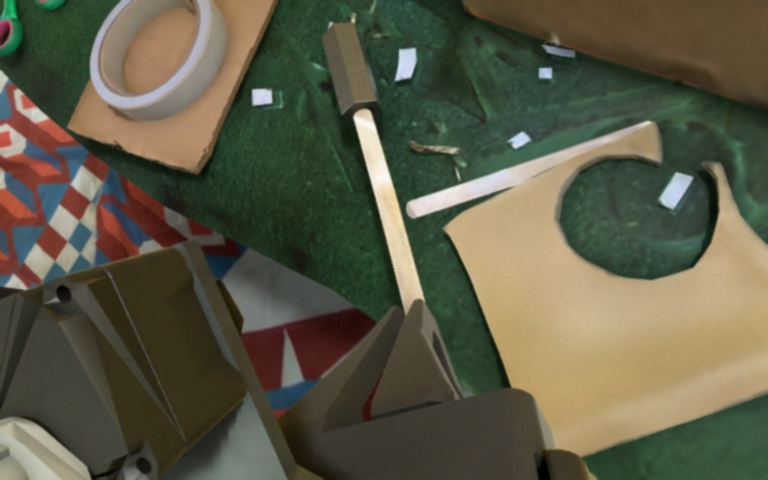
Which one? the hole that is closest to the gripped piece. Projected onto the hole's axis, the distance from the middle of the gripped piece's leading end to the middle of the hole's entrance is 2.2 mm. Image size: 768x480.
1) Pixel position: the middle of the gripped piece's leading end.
(361, 110)

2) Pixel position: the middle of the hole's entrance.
(362, 113)

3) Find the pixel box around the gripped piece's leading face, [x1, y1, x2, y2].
[353, 107, 369, 114]

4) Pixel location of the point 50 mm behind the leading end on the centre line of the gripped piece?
(385, 202)

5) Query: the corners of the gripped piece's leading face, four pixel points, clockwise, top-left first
(353, 112), (368, 107), (369, 109), (354, 114)

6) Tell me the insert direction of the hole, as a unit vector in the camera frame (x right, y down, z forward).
[-0.24, -0.92, 0.32]

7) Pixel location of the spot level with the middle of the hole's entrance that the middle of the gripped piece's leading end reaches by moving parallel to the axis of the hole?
(360, 107)

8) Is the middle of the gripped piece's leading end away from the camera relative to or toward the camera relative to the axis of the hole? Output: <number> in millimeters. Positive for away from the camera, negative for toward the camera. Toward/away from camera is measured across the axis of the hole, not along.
-6

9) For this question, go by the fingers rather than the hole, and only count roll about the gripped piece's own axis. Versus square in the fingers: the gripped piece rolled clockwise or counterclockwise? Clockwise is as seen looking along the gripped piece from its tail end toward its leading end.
Clockwise

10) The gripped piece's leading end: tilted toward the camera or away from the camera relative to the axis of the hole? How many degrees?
Away, 0.7 degrees

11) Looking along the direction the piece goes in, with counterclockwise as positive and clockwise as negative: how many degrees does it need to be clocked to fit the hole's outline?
8.1°

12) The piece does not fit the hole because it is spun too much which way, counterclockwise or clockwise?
clockwise
